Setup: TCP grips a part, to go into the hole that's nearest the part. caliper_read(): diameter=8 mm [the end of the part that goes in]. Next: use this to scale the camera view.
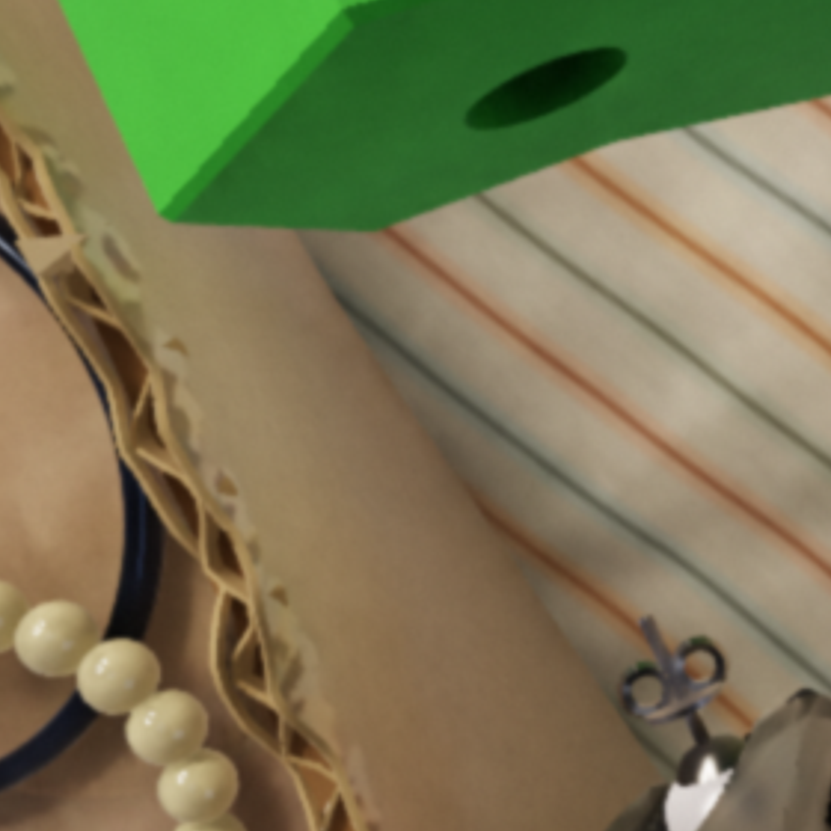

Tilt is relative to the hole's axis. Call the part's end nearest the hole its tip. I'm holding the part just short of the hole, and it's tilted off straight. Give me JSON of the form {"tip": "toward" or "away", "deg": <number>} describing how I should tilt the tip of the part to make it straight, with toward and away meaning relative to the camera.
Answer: {"tip": "away", "deg": 4}
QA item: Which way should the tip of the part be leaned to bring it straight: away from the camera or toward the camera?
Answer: The tip should be leaned 4° away from the camera.
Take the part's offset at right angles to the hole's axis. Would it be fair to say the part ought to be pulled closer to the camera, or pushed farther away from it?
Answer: pulled
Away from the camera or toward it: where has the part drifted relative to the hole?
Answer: Away from it
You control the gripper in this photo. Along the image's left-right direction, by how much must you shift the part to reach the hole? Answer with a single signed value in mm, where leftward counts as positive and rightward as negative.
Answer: -7 mm
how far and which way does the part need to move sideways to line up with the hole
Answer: 7 mm right
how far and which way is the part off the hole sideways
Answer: 7 mm left
